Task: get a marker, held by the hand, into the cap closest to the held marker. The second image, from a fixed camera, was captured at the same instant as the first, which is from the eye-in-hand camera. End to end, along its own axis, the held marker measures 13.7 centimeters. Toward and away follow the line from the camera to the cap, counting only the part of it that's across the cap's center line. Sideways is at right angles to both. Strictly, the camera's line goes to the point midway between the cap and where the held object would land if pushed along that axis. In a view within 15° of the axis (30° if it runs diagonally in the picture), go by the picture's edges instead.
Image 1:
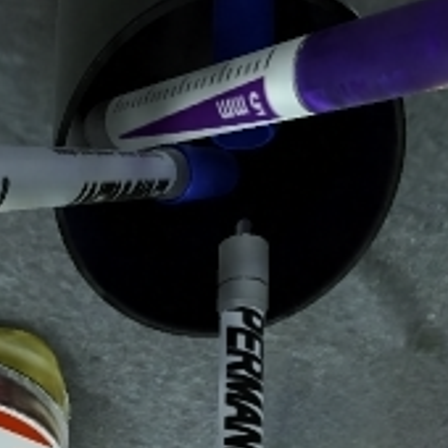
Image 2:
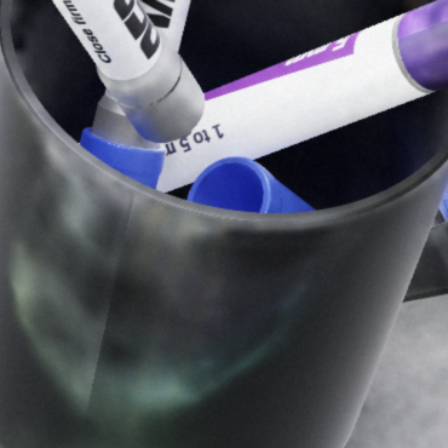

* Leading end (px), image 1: (244, 219)
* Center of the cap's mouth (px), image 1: (242, 135)
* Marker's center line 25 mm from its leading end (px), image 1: (242, 310)
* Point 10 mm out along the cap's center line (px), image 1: (242, 174)
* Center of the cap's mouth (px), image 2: (227, 200)
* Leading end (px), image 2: (184, 133)
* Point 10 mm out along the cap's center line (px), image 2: (200, 181)
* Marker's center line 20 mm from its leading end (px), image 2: (143, 71)
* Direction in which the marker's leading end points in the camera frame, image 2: [0.31, 0.48, 0.82]
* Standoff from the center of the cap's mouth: 23.5 mm
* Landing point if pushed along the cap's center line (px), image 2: (248, 180)
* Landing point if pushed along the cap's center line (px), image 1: (244, 125)
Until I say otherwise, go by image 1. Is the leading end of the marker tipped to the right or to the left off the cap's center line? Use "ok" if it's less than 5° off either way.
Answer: ok
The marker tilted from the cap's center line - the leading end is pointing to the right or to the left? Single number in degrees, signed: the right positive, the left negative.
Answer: +1
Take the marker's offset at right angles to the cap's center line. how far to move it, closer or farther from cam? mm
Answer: farther, 5.1 mm
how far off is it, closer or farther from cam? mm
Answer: closer, 5.1 mm
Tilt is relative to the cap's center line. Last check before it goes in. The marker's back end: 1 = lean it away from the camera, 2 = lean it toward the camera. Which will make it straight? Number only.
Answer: 1
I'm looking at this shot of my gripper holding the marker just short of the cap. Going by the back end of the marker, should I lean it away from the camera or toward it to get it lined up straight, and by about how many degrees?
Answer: Away from the camera, 12°
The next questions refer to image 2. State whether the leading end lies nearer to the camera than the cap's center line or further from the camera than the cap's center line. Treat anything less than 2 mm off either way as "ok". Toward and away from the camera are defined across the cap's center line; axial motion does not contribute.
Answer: ok
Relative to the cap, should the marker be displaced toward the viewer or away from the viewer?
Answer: Away from the viewer
